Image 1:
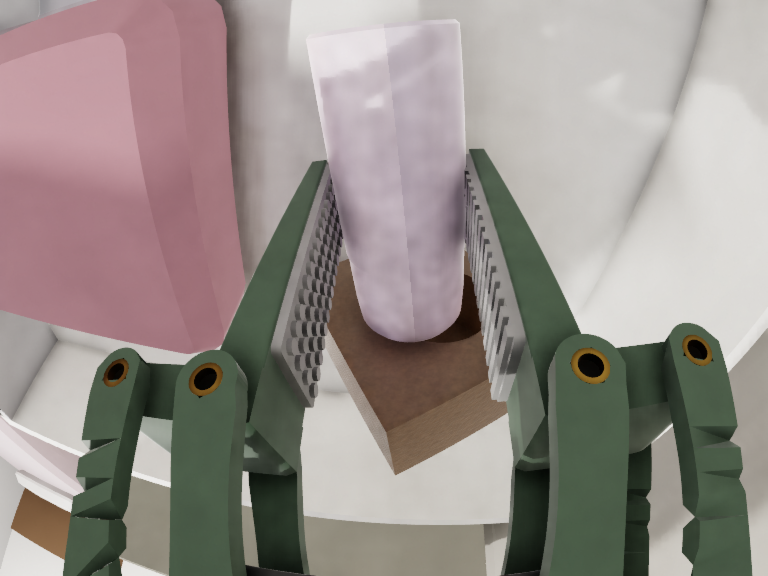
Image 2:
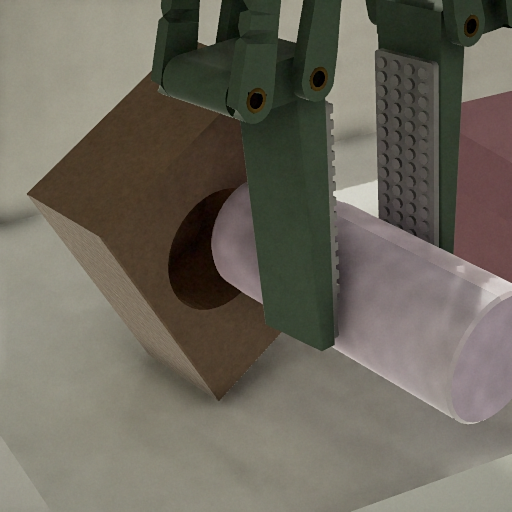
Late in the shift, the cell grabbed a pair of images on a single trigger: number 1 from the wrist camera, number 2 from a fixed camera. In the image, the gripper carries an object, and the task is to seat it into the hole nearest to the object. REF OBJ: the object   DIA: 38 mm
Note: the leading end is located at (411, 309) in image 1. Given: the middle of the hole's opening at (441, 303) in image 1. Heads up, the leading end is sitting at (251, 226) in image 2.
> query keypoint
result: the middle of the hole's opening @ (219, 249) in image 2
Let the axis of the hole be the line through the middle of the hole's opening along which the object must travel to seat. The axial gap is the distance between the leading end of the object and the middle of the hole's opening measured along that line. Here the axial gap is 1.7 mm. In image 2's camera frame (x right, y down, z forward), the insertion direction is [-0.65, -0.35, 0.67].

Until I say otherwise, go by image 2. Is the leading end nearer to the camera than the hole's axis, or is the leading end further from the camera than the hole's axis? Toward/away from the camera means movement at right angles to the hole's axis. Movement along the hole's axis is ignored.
Further
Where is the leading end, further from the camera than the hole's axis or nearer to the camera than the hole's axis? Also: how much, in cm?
0.60 cm further
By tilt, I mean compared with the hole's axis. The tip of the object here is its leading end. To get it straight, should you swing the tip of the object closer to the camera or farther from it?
farther
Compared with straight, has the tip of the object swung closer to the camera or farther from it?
closer
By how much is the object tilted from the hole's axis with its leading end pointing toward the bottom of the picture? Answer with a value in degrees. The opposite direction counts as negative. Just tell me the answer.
-1
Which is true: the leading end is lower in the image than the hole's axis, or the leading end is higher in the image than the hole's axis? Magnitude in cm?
1.07 cm higher
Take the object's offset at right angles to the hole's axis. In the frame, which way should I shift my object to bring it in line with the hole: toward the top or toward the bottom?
bottom
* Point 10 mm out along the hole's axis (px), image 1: (442, 283)
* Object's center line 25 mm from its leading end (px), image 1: (406, 253)
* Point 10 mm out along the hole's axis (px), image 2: (241, 261)
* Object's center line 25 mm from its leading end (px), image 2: (309, 257)
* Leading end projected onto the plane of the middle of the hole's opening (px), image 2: (248, 224)
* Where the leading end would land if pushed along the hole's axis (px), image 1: (412, 312)
